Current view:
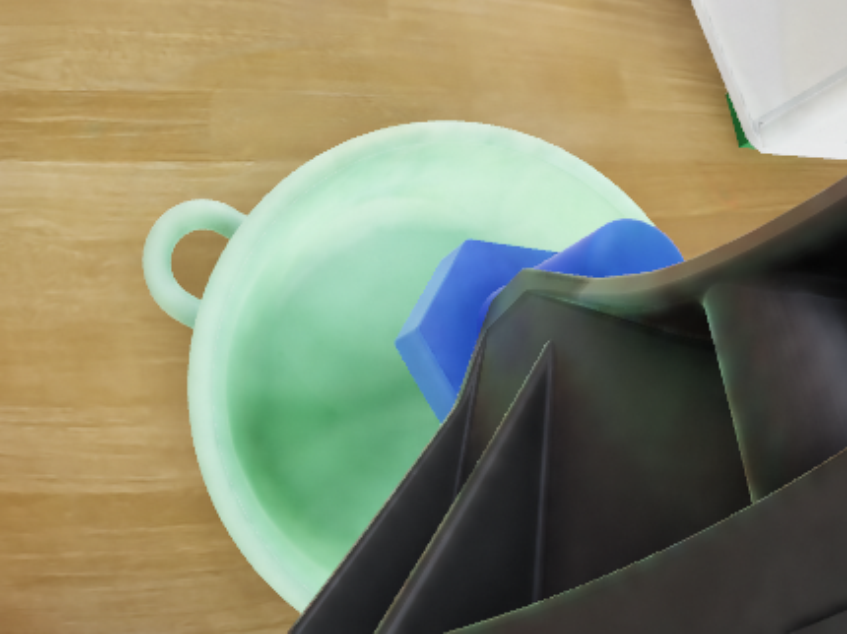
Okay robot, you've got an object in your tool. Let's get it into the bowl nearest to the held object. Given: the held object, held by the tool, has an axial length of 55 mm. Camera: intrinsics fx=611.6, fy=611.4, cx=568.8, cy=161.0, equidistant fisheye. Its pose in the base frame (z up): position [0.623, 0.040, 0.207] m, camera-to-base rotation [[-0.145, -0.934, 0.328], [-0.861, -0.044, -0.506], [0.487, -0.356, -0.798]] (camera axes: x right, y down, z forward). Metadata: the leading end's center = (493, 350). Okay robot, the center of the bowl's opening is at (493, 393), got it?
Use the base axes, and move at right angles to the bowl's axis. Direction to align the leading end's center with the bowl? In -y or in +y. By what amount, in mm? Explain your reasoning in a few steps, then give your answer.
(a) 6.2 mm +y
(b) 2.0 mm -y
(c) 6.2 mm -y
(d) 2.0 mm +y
Move down in the image ≈ 10.7 mm, along [-1.00, -0.02, 0.00]
Move away from the camera ≈ 6.0 mm, along [0.02, -1.00, 0.00]
y: 10.7 × -0.02 + 6.0 × -1.0 = -6.2 mm
Answer: c
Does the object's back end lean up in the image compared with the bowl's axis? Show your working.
Leading end at (493, 350)
10 mm back along its center line: (514, 340)
If it were straight, that would be at (510, 346)
The difference has a component of 5.2 px up in the image
At about 4.51 px/mm, that's 5.2 / 4.51 = 1.2 mm
Its back end leans asin(1.2 / 10) = 7° that way, so its leading end points down in the image
Answer: yes
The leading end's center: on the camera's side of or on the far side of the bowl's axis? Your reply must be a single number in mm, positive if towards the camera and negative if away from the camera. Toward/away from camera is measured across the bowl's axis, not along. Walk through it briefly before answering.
Leading end at (493, 350), bowl at (493, 393)
Gap along the axis ≈ 18.3 mm
Pushed straight in, it lands at (466, 356)
Its miss has a component of 21.5 px towards the camera
Scale that way ≈ 3.57 px/mm
Offset = 21.5 / 3.57 = 6.0 mm
Answer: 6.0
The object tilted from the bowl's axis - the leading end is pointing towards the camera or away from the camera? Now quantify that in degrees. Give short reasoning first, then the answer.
If it were straight, the object would be seen about 23° from end-on
It's seen about 31° from end-on
Its back end leans 31 - 23 = 8° away from the camera, so its leading end points towards the camera
Answer: towards, 8°
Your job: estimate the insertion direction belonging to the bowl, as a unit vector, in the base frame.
[0.00, 0.00, -1.00]
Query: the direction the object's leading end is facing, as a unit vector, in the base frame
[-0.12, 0.12, -0.99]
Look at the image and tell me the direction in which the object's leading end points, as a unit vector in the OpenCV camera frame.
[-0.57, 0.45, 0.69]
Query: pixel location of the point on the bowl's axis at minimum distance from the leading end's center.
(523, 391)
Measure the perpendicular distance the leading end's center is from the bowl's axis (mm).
12.3 mm
